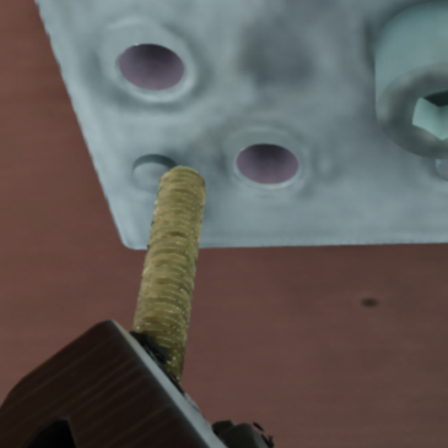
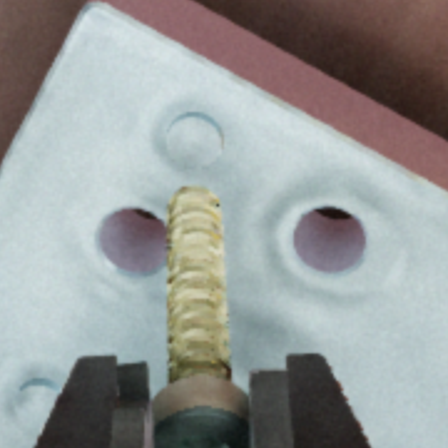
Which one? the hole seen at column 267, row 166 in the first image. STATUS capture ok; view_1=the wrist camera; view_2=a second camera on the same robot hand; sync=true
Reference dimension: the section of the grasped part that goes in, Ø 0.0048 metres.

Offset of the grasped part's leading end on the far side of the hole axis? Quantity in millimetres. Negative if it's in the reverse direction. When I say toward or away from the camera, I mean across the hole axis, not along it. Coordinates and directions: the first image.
-1
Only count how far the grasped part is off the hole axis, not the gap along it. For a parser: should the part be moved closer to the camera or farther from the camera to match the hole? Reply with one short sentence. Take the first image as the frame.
It should be moved farther from the camera.
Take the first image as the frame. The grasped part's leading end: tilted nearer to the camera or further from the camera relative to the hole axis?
further
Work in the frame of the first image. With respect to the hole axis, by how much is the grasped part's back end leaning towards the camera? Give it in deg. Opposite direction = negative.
12
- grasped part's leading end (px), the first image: (183, 179)
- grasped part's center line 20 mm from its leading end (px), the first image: (160, 319)
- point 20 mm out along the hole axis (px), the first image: (255, 332)
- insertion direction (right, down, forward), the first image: [0.13, -0.65, 0.75]
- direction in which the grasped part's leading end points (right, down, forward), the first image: [0.13, -0.48, 0.87]
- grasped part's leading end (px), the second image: (194, 201)
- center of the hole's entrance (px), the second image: (133, 242)
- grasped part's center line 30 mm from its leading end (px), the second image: (202, 416)
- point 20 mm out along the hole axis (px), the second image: (91, 347)
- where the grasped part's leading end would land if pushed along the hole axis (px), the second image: (199, 185)
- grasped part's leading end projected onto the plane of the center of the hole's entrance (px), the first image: (186, 153)
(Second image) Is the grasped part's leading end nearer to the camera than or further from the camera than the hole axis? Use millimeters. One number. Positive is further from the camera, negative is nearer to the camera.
-8
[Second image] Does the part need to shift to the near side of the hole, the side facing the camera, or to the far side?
far
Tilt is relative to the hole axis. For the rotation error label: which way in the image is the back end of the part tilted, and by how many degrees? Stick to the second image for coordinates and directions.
Right, 11°
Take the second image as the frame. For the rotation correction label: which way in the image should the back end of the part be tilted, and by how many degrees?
Left, 11°
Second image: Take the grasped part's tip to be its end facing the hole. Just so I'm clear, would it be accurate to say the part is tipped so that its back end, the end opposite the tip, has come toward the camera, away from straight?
No
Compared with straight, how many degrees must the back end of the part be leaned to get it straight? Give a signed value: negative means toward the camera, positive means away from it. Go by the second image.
-4°
